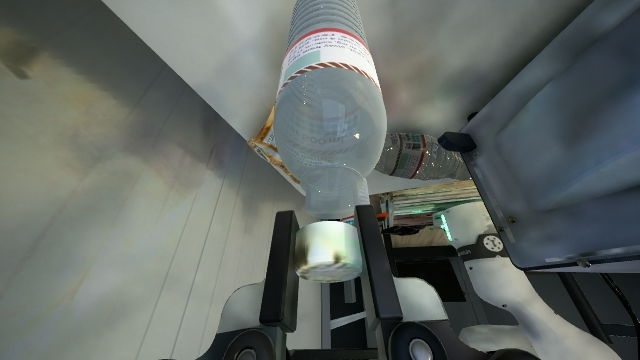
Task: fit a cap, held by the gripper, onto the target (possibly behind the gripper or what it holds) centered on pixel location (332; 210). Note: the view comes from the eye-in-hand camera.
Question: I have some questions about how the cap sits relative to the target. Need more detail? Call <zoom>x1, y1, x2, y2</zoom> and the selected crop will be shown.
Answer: <zoom>250, 170, 380, 300</zoom>
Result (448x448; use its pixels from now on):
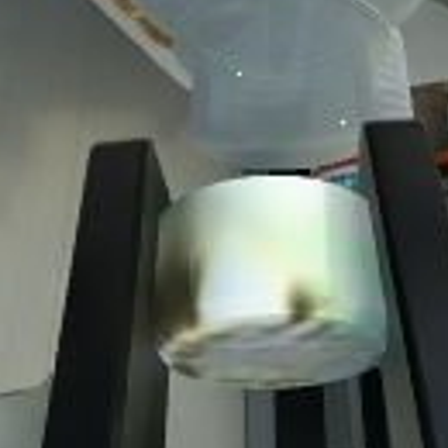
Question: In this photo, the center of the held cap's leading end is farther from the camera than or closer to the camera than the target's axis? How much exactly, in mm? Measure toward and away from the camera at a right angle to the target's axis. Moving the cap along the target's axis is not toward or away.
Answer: farther, 1.6 mm
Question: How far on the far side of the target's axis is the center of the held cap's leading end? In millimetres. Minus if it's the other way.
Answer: 1.6
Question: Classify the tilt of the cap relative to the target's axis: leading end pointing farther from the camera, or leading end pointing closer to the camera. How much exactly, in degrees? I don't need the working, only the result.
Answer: farther, 12 degrees
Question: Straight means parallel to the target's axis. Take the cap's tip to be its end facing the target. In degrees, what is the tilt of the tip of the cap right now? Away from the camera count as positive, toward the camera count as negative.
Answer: +12°
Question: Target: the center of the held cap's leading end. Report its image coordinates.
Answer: [268, 233]
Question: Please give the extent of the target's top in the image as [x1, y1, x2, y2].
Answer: [190, 98, 377, 170]
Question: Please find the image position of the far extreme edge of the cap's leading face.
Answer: [271, 278]
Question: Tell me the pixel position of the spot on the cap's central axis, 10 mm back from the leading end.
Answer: [271, 317]
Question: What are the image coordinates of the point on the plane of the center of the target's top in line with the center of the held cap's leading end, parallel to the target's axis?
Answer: [266, 143]
